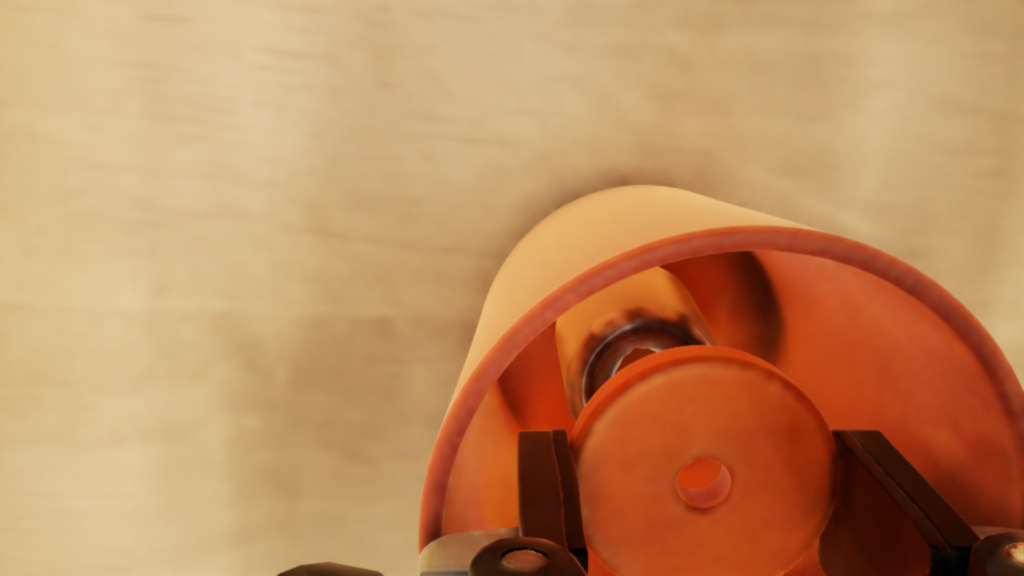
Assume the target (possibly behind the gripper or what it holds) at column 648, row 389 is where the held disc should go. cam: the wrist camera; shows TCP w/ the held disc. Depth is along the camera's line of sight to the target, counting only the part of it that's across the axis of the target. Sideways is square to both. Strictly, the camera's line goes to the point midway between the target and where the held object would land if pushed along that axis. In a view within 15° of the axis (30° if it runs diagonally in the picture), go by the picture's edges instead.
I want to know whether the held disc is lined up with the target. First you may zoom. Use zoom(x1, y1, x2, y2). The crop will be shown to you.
zoom(480, 106, 950, 576)
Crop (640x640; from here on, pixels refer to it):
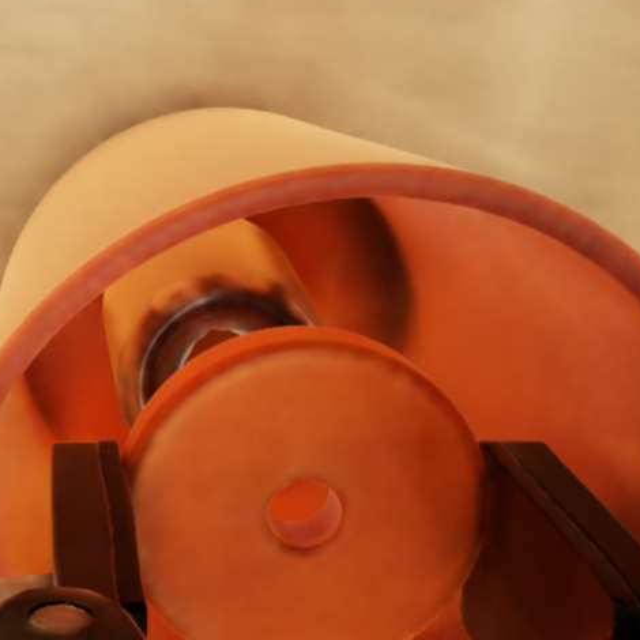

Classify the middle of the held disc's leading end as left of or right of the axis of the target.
right

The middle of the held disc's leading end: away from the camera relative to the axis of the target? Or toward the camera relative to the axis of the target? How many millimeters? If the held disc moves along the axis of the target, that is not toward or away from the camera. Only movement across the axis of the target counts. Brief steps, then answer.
Leading end at [292, 486], target at [228, 386]
Gap along the axis ≈ 27.3 mm
Pushed straight on, it lands at [252, 393]
Its miss has a component of 15.6 px away from the camera
Scale that way ≈ 7.62 px/mm
Offset = 15.6 / 7.62 = 2.0 mm
So: away, 2.0 mm

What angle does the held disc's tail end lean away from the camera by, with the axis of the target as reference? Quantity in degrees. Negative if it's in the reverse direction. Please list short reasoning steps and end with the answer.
Leading end at [292, 486]
10 mm back along its center line: [312, 526]
If it were straight, that would be at [310, 528]
The difference has a component of 1.6 px toward the camera
At about 9.07 px/mm, that's 1.6 / 9.07 = 0.2 mm
Its tail end leans asin(0.2 / 10) = 1° that way, so its leading end points away from the camera
So: -1

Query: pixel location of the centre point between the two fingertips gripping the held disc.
[289, 526]

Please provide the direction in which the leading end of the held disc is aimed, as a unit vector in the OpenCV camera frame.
[-0.04, -0.25, 0.97]

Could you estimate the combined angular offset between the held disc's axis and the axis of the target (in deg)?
2°
